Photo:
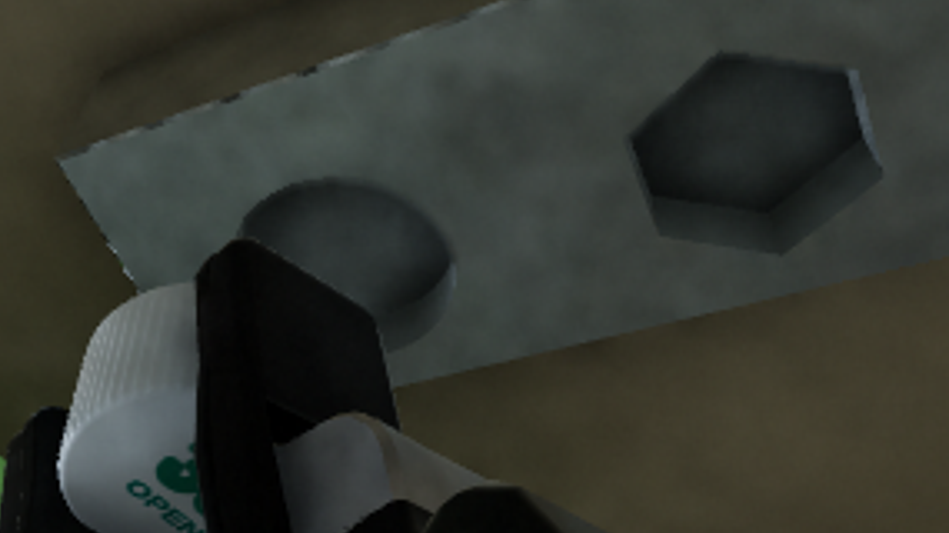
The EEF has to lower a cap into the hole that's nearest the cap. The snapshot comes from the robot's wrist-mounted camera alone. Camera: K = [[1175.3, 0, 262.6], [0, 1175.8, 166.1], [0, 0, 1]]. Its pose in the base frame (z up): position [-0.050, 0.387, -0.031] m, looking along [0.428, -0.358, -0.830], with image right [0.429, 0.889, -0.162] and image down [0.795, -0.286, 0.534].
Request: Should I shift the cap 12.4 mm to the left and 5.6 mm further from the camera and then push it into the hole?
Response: Not yet. That move goes the wrong way. Swing the cap's rear end 6 degrees to the left, pivoting on its leading end. Move the cap 12.4 mm to the right and 5.6 mm further from the camera. Then push it straight in.

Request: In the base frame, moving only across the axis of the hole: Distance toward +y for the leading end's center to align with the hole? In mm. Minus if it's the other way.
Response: 6.9

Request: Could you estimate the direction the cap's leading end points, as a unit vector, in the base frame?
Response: [-0.07, -0.07, -1.00]
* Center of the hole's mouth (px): (341, 272)
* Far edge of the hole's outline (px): (320, 354)
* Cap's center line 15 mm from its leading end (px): (200, 485)
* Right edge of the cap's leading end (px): (344, 403)
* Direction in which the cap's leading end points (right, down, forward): [0.07, -0.56, 0.82]
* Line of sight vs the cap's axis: 45 degrees
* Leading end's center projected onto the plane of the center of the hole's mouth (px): (261, 220)
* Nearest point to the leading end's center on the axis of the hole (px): (311, 441)
